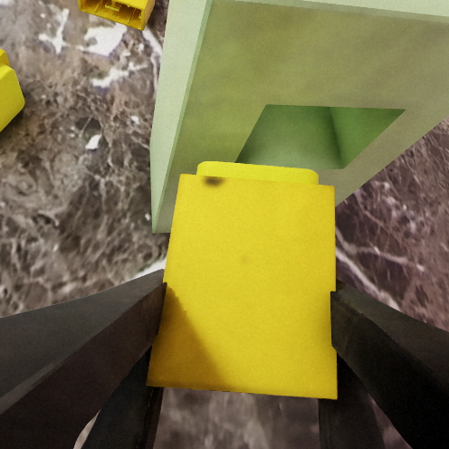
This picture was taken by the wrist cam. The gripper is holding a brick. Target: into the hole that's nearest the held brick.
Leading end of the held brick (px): (256, 187)
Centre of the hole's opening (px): (311, 142)
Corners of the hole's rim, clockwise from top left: (266, 104), (406, 109), (343, 169), (230, 170)
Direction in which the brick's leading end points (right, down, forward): [0.06, -0.88, 0.47]
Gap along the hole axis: 13.5 mm
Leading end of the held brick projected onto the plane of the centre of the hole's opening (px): (249, 138)
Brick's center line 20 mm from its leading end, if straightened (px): (267, 272)
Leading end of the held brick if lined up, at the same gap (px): (320, 189)

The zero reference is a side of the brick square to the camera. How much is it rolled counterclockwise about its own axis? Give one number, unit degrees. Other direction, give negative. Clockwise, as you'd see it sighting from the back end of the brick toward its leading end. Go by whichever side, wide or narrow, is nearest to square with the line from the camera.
-1

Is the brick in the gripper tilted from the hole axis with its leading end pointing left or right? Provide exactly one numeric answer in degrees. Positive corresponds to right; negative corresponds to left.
11

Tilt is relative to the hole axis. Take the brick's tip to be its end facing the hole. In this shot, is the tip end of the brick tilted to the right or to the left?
It's tilted to the right.

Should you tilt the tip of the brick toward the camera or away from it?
toward

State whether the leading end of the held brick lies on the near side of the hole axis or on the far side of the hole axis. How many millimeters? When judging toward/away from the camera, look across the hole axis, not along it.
8.8 mm to the near side

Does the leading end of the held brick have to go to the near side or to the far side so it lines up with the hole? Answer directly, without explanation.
Far side

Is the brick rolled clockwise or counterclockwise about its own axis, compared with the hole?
Counterclockwise
